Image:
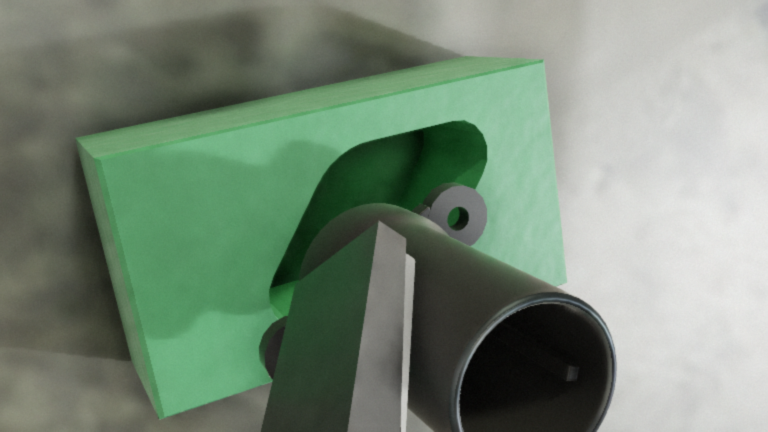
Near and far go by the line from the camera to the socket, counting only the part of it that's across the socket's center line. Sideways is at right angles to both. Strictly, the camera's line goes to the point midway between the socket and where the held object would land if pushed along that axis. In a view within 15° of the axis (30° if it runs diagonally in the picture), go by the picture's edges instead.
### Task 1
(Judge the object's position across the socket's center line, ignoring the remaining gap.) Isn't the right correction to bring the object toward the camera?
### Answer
No

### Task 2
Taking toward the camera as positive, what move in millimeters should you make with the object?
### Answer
-3.5 mm

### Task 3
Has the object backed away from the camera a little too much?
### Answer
No

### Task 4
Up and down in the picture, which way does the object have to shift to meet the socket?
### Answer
Up
